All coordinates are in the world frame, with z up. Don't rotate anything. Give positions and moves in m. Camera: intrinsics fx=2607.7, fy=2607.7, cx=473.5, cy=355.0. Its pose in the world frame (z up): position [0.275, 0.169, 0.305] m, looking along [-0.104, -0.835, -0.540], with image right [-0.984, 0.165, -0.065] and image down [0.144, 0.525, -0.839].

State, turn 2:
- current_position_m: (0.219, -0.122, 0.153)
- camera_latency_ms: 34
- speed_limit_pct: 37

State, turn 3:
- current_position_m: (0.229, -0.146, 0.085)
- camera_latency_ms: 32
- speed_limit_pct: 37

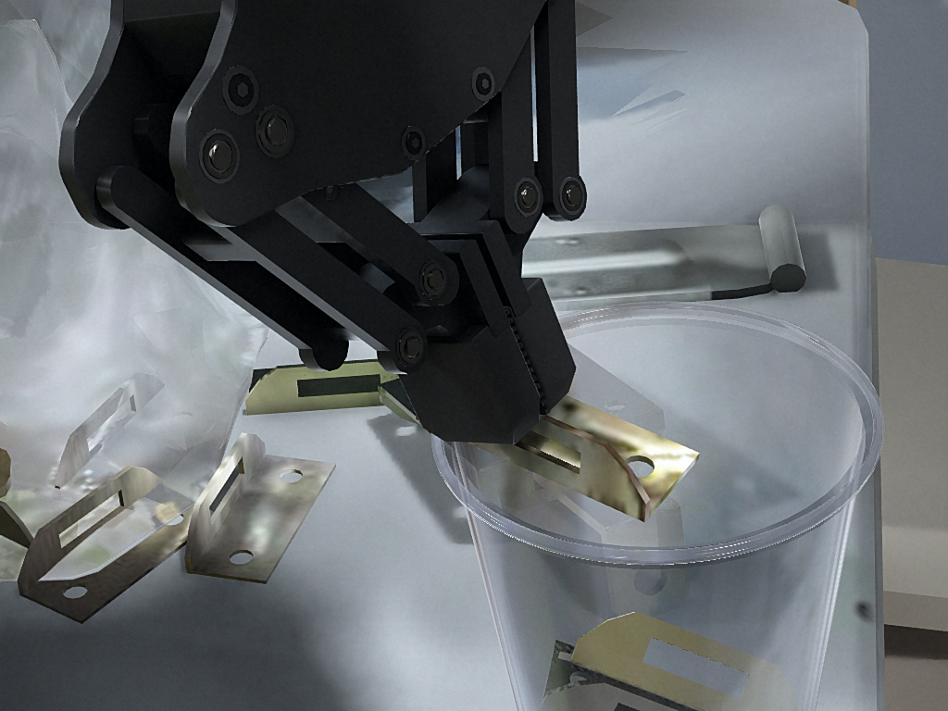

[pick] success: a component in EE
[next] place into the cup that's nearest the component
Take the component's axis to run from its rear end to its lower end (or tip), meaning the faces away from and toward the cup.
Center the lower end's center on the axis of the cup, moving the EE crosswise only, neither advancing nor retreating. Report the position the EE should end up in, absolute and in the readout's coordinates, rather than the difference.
(0.211, -0.158, 0.085)
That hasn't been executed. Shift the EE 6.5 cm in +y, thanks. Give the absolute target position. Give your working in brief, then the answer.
Now at (0.229, -0.146, 0.085)
Move by (0.000, 0.065, 0.000)
x: 0.229 + 0.000 = 0.229
y: -0.146 + 0.065 = -0.081
z: 0.085 + 0.000 = 0.085
So: (0.229, -0.081, 0.085)
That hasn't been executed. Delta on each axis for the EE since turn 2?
(0.010, -0.024, -0.068)
